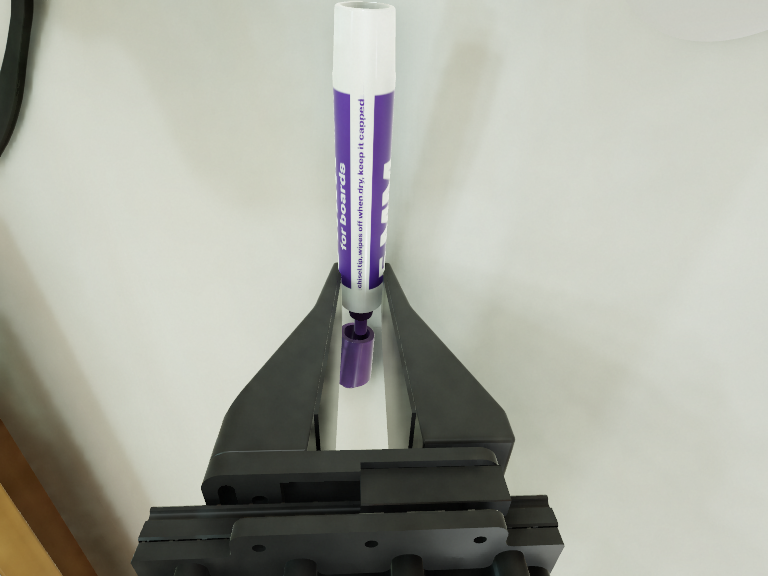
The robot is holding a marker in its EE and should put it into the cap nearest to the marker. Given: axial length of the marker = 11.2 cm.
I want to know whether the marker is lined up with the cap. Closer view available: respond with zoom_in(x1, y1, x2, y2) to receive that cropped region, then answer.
zoom_in(290, 260, 410, 380)
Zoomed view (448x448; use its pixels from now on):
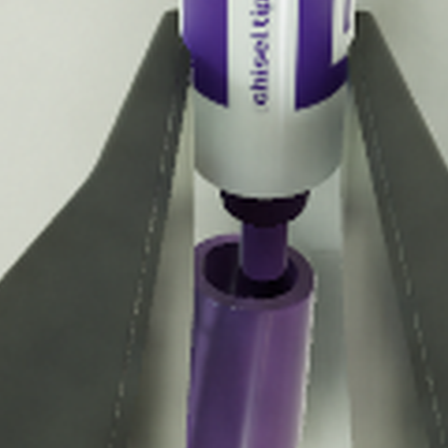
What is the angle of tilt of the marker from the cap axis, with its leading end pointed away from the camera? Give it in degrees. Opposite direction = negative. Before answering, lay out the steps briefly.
If it were straight, the marker would be seen about 54° from end-on
It's seen about 44° from end-on
Its back end leans 54 - 44 = 10° closer to the camera, so its leading end points farther from the camera
=> 10
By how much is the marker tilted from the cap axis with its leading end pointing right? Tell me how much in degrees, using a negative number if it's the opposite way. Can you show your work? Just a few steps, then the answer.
Leading end at [263, 277]
30 mm back along its center line: [266, 60]
If it were straight, that would be at [302, 34]
The difference has a component of 30.9 px left
At about 10.19 px/mm, that's 30.9 / 10.19 = 3.0 mm
Its back end leans asin(3.0 / 30) = 6° that way, so its leading end points right
=> 6
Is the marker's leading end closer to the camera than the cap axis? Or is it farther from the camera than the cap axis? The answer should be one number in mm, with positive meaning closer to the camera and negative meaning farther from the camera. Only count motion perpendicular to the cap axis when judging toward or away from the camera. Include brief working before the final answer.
Leading end at [263, 277], cap at [249, 269]
Gap along the axis ≈ 4.5 mm
Pushed straight in, it lands at [258, 310]
Its miss has a component of 38.5 px closer to the camera
Scale that way ≈ 5.3 px/mm
Offset = 38.5 / 5.3 = 7.3 mm
=> 7.3
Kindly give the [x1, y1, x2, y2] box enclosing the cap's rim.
[201, 241, 297, 299]
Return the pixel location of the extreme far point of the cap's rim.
[254, 242]
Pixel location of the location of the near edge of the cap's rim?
[244, 299]
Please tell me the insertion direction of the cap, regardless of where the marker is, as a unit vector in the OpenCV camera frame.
[-0.15, 0.86, 0.49]
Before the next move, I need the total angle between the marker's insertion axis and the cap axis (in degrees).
12°
